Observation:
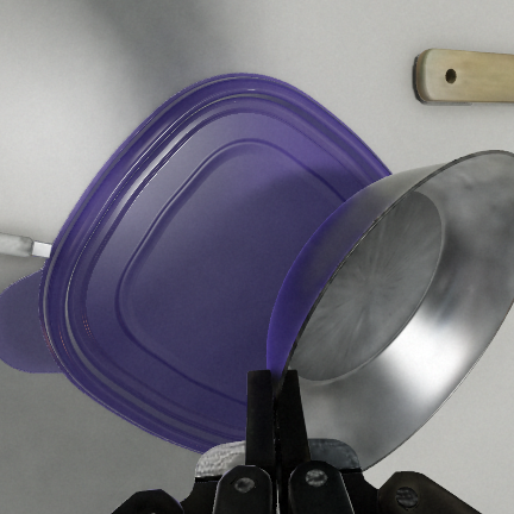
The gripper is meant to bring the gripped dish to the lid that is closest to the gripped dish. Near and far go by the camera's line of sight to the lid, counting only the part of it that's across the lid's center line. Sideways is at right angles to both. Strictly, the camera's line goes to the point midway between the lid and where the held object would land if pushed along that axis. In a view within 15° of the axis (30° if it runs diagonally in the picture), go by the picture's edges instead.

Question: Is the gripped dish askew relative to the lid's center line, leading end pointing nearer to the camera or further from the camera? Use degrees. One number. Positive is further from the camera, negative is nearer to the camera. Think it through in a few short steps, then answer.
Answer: If it were straight, the gripped dish would be seen about 35° from end-on
It's seen about 60° from end-on
Its rear end leans 60 - 35 = 25° further from the camera, so its leading end points nearer to the camera
Answer: -25

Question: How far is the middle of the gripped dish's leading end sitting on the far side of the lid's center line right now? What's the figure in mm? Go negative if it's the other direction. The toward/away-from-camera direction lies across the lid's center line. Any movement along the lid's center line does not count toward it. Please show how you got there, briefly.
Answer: Leading end at (367, 288), lid at (269, 283)
Gap along the axis ≈ 54.5 mm
Pushed straight in, it lands at (307, 261)
Its miss has a component of 23.8 px further from the camera
Scale that way ≈ 1.89 px/mm
Offset = 23.8 / 1.89 = 12.6 mm
Answer: 12.6
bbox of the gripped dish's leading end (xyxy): [265, 170, 448, 389]
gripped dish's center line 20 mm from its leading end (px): (406, 317)
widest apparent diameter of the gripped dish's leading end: 253 px
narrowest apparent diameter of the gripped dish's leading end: 132 px
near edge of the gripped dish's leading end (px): (293, 254)
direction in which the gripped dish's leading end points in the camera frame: [-0.63, -0.45, 0.63]
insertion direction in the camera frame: [-0.42, -0.14, 0.90]
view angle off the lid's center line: 25 degrees
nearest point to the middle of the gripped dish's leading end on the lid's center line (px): (320, 316)
